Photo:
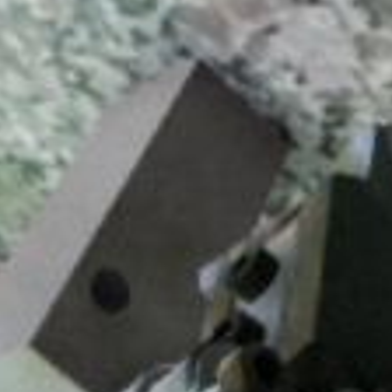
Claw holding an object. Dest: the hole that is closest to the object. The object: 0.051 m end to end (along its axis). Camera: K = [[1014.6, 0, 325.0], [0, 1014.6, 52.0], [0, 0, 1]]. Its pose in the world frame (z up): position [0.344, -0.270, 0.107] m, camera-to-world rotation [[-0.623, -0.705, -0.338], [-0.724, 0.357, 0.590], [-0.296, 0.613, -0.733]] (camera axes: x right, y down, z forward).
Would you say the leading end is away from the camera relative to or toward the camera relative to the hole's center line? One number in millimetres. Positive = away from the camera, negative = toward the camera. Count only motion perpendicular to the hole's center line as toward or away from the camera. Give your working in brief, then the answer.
Leading end at (214, 285), hole at (110, 290)
Gap along the axis ≈ 17.9 mm
Pushed straight in, it lands at (148, 307)
Its miss has a component of 31.1 px away from the camera
Scale that way ≈ 4.55 px/mm
Offset = 31.1 / 4.55 = 6.8 mm
=> 6.8
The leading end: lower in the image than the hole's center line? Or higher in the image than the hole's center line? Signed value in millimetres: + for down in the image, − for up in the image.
5.0
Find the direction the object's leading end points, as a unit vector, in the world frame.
[-0.16, 0.98, 0.07]
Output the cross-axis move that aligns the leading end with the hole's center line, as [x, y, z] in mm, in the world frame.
[8.1, 0.0, 2.5]
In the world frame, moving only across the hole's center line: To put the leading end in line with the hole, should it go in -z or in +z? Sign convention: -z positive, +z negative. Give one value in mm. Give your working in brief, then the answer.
Move down in the image ≈ -5.0 mm, along [-0.80, 0.00, 0.59]
Move away from the camera ≈ -6.8 mm, along [-0.59, 0.00, -0.80]
z: -5.0 × 0.59 + -6.8 × -0.8 = 2.5 mm
=> -2.5
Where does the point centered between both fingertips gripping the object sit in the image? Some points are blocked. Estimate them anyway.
(388, 159)
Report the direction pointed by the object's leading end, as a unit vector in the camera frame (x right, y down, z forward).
[-0.63, 0.51, 0.58]
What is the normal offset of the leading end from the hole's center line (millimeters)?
8.5
